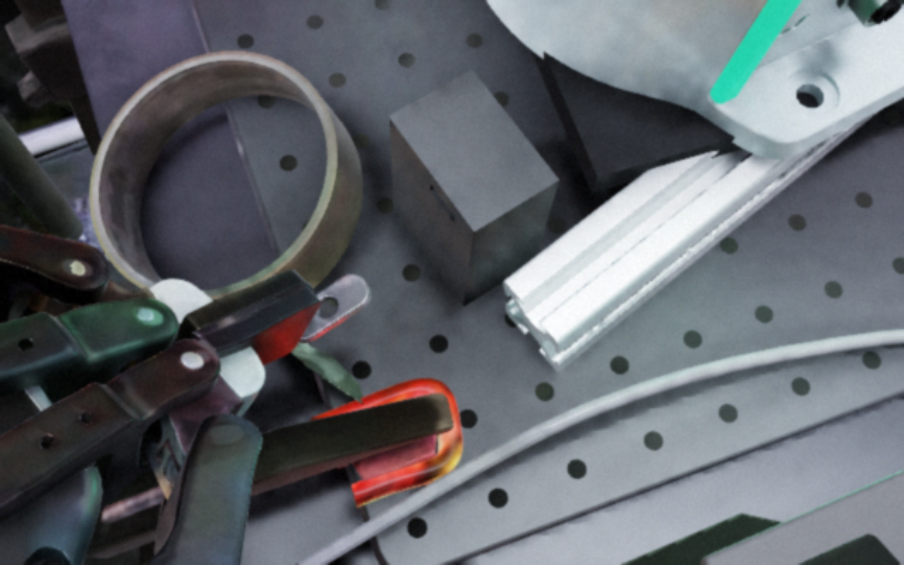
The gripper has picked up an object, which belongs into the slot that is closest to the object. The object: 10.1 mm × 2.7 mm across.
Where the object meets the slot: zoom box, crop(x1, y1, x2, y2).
crop(250, 80, 550, 380)
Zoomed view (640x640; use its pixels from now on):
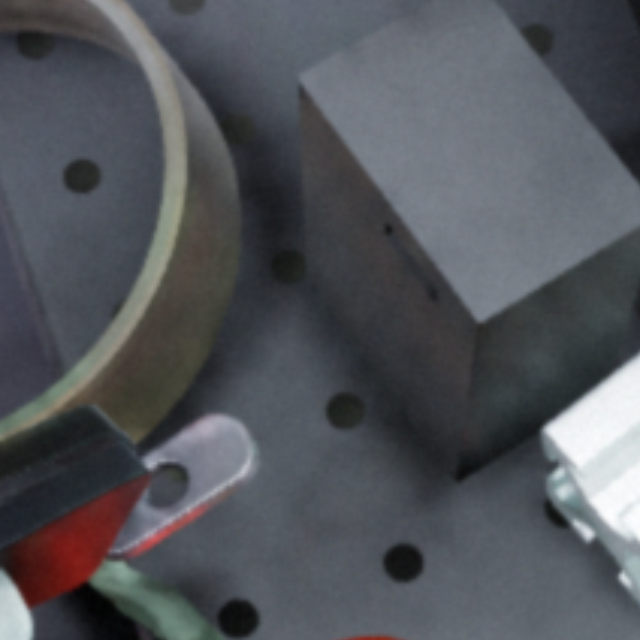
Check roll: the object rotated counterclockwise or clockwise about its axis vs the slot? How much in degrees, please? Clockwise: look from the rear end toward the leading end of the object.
Counterclockwise, 5.2°
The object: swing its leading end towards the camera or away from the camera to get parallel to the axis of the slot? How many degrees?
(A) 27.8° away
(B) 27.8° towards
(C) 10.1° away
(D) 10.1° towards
C
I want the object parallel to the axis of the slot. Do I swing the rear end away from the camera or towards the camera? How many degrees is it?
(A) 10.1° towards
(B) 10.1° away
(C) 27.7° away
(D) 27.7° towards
A
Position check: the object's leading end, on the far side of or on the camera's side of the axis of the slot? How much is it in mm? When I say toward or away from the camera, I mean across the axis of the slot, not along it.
Camera's side, 5.6 mm
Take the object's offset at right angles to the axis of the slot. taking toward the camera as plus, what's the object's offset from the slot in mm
+5.6 mm
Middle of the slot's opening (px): (410, 262)
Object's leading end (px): (249, 434)
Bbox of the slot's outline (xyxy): [384, 220, 437, 304]
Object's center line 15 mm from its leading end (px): (145, 500)
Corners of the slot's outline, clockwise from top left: (385, 220), (437, 290), (435, 304), (384, 235)
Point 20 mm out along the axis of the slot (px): (279, 340)
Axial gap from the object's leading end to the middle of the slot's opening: 30.3 mm
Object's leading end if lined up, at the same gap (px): (209, 382)
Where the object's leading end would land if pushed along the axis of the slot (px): (453, 310)
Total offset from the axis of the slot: 9.8 mm
